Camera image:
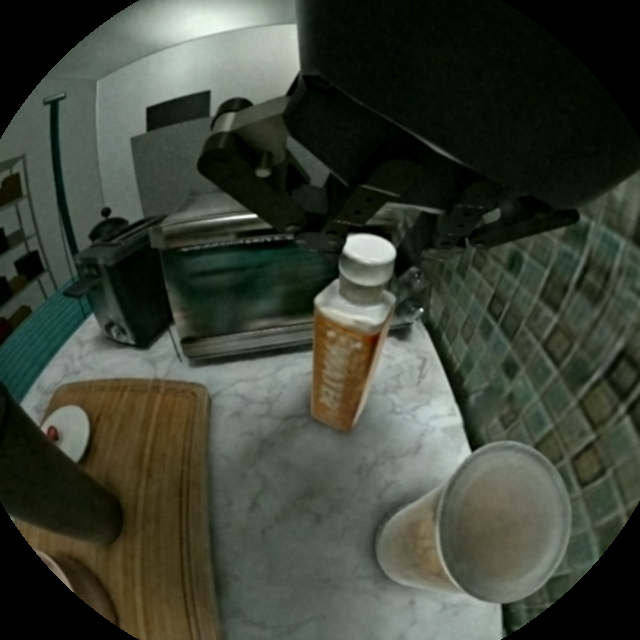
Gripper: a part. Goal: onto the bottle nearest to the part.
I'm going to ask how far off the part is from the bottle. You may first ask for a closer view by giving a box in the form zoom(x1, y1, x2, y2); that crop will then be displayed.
zoom(310, 220, 410, 320)
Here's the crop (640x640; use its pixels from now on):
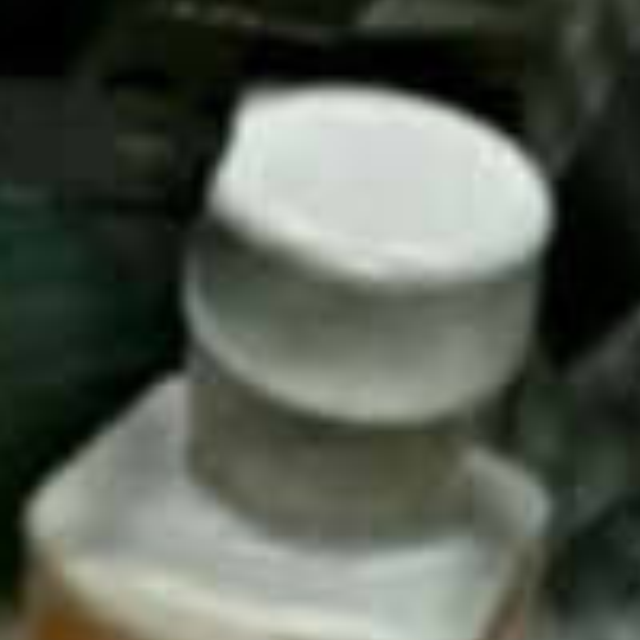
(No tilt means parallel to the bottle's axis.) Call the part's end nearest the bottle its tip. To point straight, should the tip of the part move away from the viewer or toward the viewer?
toward
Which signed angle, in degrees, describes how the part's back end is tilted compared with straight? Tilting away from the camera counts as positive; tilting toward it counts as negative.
-11°
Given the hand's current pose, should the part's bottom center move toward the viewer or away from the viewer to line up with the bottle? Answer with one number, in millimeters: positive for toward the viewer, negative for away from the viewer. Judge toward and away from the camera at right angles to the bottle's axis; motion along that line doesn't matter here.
-1.9
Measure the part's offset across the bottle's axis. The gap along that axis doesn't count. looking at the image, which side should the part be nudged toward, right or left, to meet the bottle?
left
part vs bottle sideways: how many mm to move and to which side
1.6 mm, left
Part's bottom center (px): (356, 315)
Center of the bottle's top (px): (338, 344)
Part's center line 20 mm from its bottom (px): (378, 176)
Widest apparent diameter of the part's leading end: 344 px
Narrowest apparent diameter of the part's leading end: 199 px
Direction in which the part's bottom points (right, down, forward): [-0.02, 0.67, 0.74]
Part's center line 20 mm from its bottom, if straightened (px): (378, 162)
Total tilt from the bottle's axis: 11°
